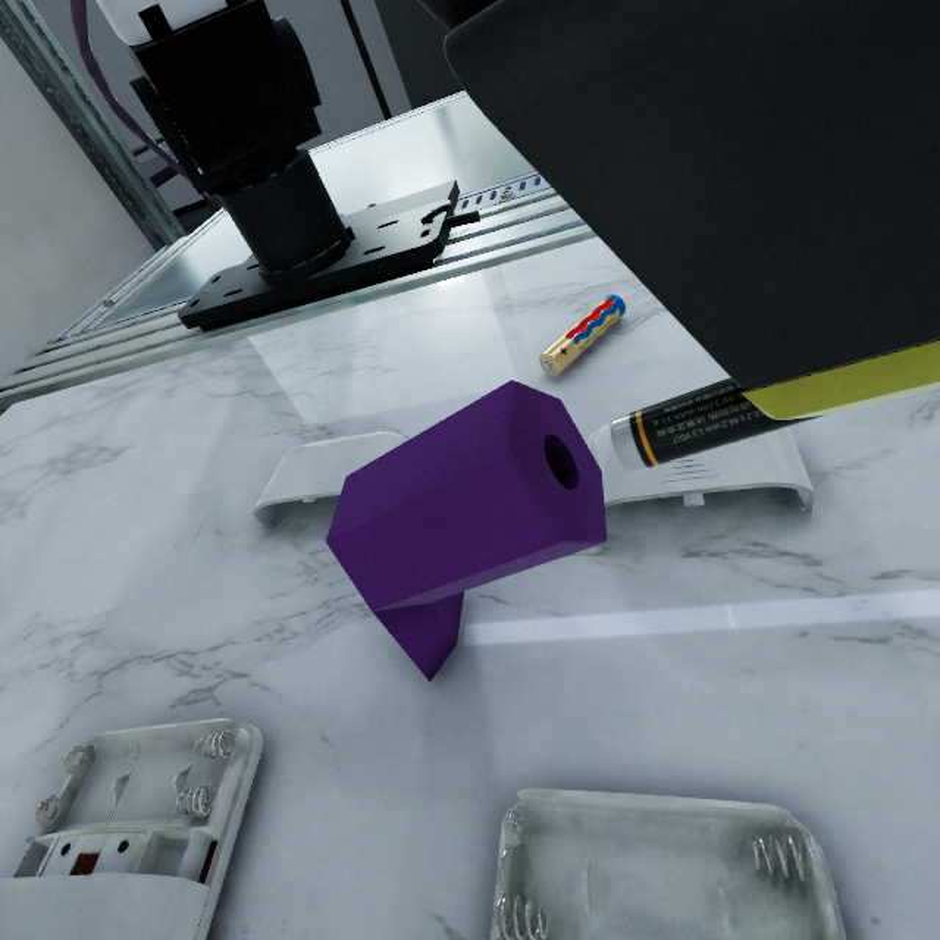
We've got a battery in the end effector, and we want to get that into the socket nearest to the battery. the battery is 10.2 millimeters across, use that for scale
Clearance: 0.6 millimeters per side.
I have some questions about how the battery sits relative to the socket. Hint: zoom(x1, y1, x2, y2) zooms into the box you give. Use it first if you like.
zoom(500, 250, 810, 560)
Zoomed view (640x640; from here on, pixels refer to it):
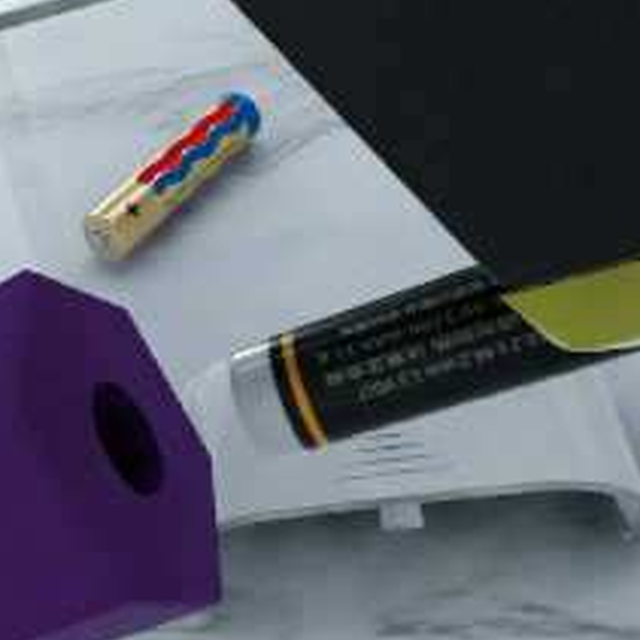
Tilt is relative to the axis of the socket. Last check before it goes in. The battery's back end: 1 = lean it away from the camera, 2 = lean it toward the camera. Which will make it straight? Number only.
2
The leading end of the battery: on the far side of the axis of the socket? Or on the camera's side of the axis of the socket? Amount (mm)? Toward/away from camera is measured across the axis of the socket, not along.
Far side, 0.5 mm
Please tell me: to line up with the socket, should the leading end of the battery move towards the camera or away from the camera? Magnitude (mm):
Towards, 0.5 mm
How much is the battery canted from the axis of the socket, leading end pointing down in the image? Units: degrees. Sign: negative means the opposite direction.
-6
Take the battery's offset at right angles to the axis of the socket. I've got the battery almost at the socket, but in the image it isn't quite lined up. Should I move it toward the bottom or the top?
top
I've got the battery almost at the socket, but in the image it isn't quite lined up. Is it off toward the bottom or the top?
bottom
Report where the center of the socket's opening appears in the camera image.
x=128, y=438
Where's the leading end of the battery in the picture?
x=246, y=408
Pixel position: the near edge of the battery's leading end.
x=233, y=415
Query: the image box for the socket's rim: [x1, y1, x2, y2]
[92, 380, 163, 497]
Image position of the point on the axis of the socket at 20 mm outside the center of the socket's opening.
x=336, y=343
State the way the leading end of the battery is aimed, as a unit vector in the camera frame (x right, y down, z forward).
[-0.83, 0.29, 0.47]
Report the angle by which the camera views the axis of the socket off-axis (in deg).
66 deg
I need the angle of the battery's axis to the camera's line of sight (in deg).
77 deg
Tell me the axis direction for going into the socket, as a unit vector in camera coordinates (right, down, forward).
[-0.75, 0.38, 0.54]
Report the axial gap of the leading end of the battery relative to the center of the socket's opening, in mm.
10.8 mm
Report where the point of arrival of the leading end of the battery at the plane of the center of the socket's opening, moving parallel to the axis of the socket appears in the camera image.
x=139, y=455
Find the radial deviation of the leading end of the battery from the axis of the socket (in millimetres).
1.9 mm
